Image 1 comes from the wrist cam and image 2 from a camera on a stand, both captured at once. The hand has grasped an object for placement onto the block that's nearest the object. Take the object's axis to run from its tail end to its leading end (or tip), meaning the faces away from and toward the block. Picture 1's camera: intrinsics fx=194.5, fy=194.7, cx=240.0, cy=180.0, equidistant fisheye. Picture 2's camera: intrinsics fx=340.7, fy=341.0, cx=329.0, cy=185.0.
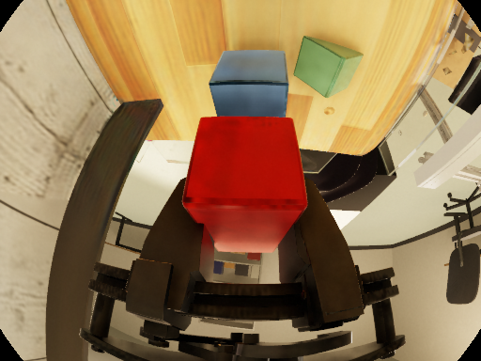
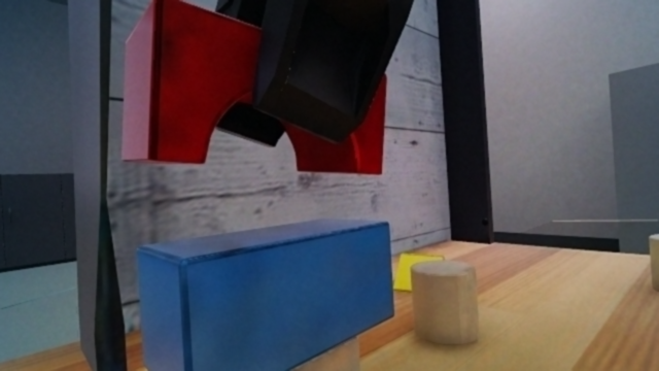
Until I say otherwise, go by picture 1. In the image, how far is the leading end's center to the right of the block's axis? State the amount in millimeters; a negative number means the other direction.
-0.3
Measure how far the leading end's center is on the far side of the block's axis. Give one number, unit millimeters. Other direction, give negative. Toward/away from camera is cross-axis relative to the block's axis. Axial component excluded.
2.6
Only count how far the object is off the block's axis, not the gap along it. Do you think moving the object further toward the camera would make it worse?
No
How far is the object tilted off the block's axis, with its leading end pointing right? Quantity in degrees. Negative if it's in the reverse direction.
-5
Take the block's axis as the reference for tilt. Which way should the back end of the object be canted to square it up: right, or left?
It should be canted left.
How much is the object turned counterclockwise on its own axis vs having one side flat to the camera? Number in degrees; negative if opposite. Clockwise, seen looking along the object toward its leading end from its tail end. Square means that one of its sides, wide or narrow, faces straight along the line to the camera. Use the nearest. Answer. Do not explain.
1
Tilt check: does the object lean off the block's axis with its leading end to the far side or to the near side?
Far side
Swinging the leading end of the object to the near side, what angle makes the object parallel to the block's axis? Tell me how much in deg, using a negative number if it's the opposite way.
4
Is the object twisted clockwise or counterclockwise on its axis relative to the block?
Clockwise
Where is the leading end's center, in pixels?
(246, 170)
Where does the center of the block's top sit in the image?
(251, 136)
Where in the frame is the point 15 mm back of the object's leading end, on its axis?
(246, 203)
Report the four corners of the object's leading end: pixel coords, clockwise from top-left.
(199, 116), (294, 117), (272, 201), (221, 200)
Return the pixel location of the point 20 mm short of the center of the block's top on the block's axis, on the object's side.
(247, 174)
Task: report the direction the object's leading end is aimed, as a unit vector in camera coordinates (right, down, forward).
[0.04, -0.86, 0.51]
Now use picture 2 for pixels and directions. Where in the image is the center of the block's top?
(277, 231)
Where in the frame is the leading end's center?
(264, 169)
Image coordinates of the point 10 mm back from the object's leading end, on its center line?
(266, 130)
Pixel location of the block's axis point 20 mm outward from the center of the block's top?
(273, 156)
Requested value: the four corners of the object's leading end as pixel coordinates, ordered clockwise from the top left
(120, 161), (149, 160), (383, 175), (320, 173)
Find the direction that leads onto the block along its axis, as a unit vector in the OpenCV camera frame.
[0.06, 1.00, 0.00]
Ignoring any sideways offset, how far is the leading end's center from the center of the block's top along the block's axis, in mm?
16.7 mm
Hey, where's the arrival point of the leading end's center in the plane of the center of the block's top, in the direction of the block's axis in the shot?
(268, 233)
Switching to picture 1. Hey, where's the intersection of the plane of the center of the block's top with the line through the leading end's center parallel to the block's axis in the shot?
(250, 140)
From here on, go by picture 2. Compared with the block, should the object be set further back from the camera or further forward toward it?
Further back
